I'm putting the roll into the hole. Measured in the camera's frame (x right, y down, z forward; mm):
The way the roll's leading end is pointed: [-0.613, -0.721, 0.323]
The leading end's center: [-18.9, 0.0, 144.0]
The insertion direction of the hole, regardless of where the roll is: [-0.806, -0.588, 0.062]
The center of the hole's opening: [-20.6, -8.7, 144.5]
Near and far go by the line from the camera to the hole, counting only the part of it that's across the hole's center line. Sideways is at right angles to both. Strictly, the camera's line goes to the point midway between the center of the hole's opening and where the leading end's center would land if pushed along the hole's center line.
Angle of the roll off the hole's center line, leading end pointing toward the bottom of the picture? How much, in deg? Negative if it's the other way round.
-14
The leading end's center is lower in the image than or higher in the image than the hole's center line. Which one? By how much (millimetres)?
lower, 6.0 mm
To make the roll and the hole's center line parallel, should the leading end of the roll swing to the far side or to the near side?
near side
